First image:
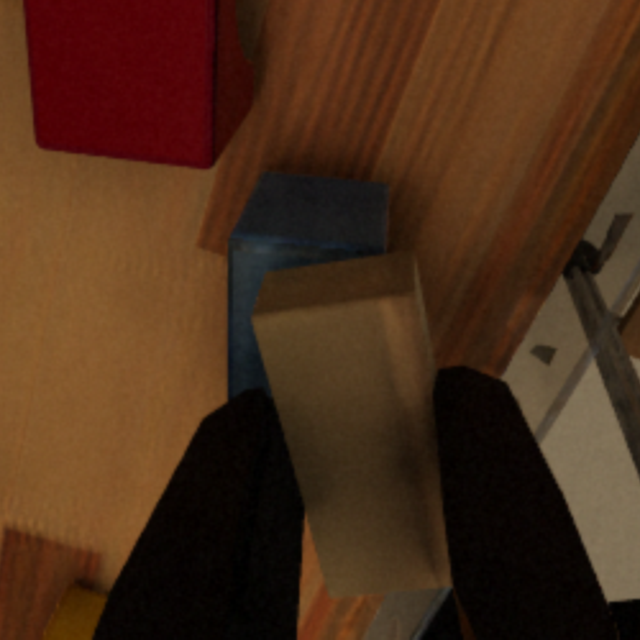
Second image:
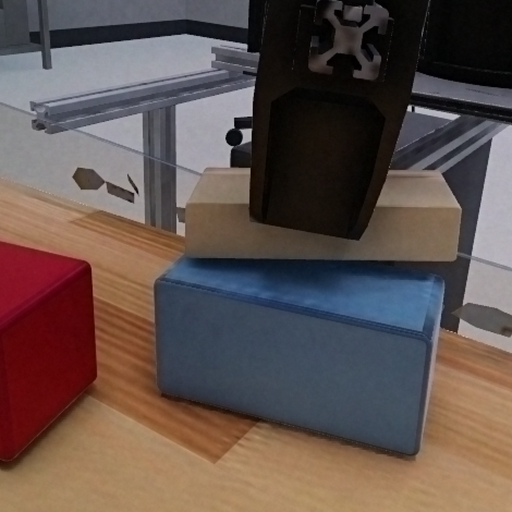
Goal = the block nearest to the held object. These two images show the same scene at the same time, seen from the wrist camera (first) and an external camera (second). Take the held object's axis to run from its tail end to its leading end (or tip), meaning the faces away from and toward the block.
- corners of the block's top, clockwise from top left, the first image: [224, 238], [387, 255], [360, 507], [224, 493]
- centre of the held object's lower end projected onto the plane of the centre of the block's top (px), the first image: [372, 391]

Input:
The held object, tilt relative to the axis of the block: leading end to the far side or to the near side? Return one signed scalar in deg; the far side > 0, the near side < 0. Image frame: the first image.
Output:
4

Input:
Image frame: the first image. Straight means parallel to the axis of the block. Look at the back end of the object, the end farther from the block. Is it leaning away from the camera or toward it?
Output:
Toward it
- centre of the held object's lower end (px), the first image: [371, 405]
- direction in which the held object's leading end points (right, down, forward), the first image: [0.04, -0.32, 0.95]
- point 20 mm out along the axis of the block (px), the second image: [310, 191]
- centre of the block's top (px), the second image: [304, 276]
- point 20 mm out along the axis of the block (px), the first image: [279, 474]
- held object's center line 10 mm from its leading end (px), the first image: [368, 446]

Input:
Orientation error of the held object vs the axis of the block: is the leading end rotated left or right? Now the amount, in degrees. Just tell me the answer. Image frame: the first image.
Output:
0°
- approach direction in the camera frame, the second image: [-0.07, 0.93, 0.36]
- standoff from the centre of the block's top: 3.5 mm
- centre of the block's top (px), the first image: [298, 385]
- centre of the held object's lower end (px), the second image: [320, 237]

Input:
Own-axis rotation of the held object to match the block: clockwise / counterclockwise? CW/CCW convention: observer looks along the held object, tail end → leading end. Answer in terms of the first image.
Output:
clockwise

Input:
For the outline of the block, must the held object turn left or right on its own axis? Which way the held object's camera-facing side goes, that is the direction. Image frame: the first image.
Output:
right
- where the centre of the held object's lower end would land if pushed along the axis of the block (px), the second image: [319, 250]
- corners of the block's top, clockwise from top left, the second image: [151, 277], [206, 228], [445, 274], [432, 338]
